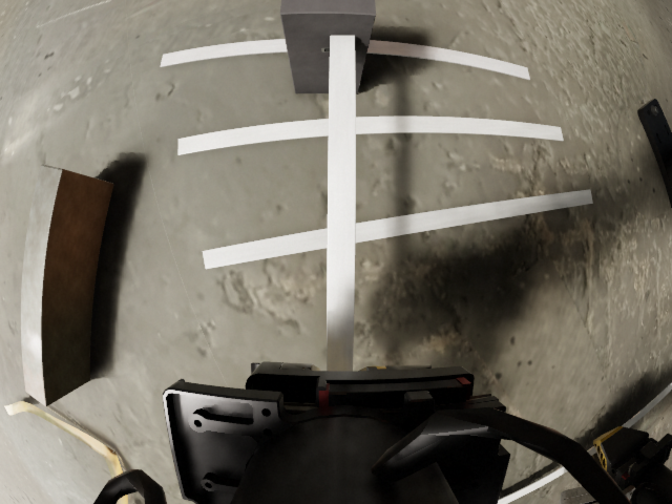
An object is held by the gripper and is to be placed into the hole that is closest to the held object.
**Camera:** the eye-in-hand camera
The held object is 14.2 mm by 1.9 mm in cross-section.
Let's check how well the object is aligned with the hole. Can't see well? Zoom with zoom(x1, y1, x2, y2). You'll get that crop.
zoom(310, 0, 420, 110)
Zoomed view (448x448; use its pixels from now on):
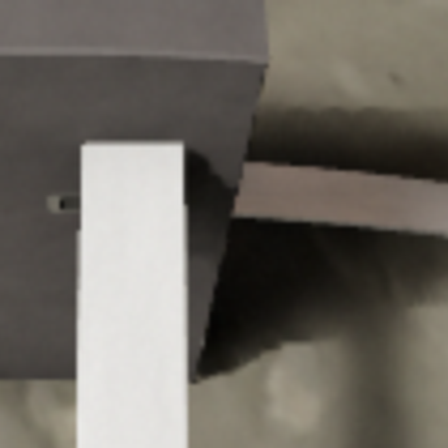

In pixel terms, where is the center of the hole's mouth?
x=114, y=204

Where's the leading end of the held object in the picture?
x=133, y=147

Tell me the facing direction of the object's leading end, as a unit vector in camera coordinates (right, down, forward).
[0.01, -1.00, -0.08]

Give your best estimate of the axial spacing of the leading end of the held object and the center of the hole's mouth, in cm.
0.06

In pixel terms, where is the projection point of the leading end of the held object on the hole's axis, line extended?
x=114, y=207

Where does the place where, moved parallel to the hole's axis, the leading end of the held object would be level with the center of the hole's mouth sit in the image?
x=133, y=144

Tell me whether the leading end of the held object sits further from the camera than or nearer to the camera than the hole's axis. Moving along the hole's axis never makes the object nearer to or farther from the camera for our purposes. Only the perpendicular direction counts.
nearer

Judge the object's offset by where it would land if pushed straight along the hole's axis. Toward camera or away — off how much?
15.7 mm toward the camera.

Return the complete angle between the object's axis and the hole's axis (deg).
3
